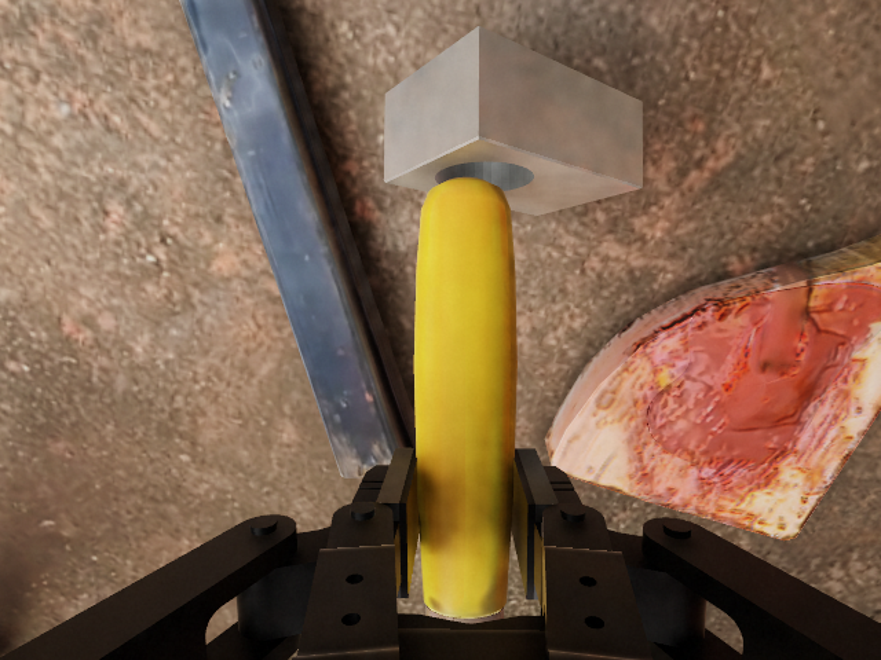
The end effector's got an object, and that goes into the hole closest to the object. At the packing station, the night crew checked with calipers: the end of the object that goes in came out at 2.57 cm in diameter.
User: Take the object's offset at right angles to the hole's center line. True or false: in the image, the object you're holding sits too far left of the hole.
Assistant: True
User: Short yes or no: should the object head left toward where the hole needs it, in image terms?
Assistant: No
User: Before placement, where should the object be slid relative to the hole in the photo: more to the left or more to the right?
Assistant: It should be slid more to the right.
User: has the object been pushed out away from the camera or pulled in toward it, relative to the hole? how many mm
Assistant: pulled in toward the camera, 5.2 mm
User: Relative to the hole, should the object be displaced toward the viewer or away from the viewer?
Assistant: Away from the viewer
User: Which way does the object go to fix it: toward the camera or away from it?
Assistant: Away from the camera, 5.2 mm.
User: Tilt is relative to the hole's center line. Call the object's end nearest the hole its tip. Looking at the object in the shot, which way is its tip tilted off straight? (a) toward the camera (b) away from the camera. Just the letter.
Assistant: b
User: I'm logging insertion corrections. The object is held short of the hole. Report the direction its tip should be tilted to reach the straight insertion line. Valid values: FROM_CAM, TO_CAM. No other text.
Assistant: TO_CAM
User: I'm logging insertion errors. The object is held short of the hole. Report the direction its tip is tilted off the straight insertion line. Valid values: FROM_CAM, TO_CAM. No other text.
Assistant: FROM_CAM
